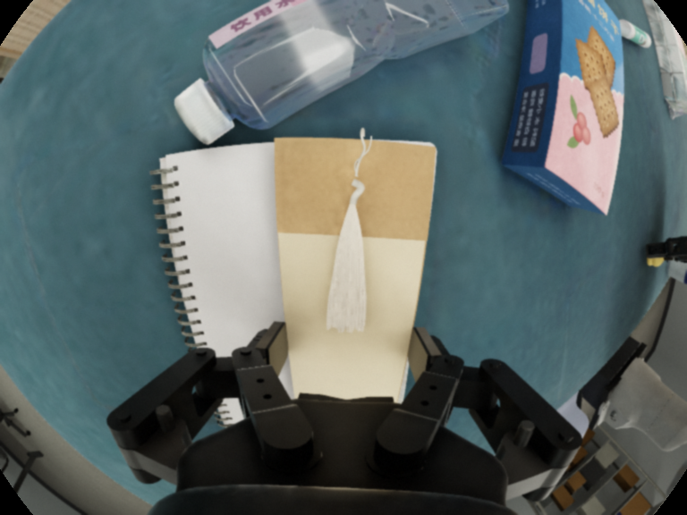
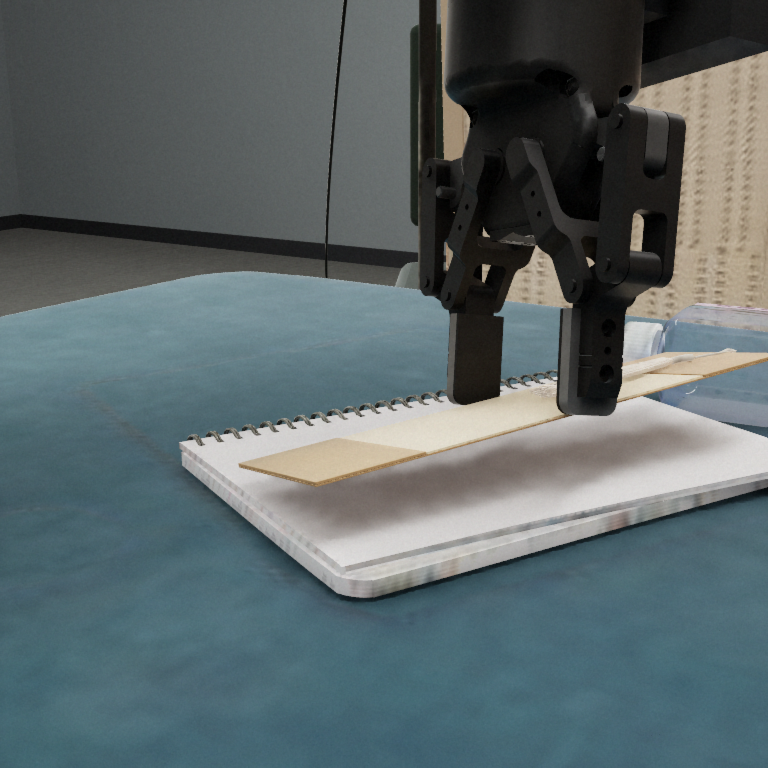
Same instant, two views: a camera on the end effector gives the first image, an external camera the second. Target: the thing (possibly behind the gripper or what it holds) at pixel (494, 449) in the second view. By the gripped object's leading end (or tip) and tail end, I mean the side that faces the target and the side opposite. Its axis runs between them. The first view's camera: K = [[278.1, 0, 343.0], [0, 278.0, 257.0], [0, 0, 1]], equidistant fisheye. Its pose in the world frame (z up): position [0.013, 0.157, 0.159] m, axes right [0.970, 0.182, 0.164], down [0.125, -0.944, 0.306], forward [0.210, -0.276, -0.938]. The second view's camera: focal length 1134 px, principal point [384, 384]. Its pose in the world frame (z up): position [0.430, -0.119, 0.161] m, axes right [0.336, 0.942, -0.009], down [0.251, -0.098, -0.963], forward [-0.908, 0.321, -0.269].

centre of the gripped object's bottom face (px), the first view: [348, 339]
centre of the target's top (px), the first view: [307, 320]
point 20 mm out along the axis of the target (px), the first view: [309, 339]
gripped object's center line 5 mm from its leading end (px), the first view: [348, 345]
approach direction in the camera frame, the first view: [-0.16, -0.31, 0.94]
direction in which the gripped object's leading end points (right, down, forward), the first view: [0.05, -0.37, 0.93]
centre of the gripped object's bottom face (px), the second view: [527, 408]
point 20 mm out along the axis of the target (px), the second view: [495, 402]
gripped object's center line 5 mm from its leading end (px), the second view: [525, 396]
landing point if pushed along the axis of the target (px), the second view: [526, 465]
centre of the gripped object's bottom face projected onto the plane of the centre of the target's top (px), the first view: [341, 318]
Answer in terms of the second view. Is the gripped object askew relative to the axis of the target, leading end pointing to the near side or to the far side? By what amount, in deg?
7.5 degrees to the near side
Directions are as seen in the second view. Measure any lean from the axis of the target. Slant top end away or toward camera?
toward
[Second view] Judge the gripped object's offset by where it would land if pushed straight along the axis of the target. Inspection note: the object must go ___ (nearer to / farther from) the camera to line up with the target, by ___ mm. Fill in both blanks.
Farther from, 17.3 mm
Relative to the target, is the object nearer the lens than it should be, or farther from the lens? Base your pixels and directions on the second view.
Nearer
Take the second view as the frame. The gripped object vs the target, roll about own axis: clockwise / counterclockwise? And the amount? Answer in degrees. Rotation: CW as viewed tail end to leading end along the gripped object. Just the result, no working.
0.6 degrees clockwise
